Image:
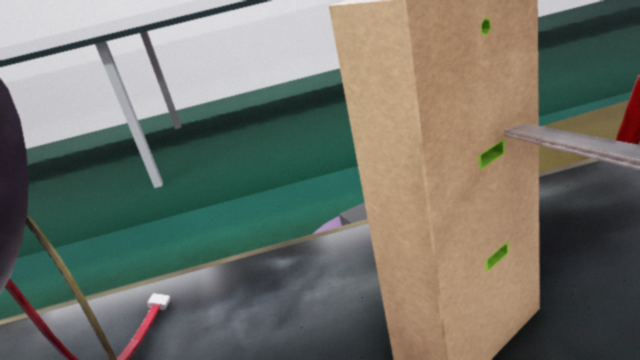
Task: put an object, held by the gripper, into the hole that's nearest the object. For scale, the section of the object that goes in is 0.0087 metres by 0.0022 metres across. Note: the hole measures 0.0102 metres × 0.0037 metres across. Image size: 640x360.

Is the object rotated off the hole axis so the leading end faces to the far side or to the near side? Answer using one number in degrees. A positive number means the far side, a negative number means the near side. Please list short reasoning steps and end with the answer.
If it were straight, the object would be seen about 61° from end-on
It's seen about 51° from end-on
Its rear end leans 61 - 51 = 10° to the near side, so its leading end points to the far side
Answer: 10

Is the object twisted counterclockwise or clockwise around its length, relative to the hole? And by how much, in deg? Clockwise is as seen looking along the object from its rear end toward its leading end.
clockwise, 9°

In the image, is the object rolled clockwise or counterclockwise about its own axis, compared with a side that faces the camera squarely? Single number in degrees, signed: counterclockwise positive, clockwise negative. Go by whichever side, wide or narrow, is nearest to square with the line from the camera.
19

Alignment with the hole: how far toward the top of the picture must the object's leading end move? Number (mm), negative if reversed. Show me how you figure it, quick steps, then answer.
Leading end at [514, 129], hole at [492, 154]
Gap along the axis ≈ 4.3 mm
Pushed straight in, it lands at [499, 127]
Its miss has a component of 27.5 px toward the top of the picture
Scale that way ≈ 3.77 px/mm
Offset = 27.5 / 3.77 = 7.3 mm
Answer: -7.3

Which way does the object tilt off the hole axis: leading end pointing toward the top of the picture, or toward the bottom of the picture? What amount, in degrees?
up, 4°

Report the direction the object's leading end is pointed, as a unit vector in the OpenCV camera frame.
[-0.47, -0.27, 0.84]

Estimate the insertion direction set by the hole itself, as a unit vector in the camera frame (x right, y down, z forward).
[-0.62, -0.22, 0.75]
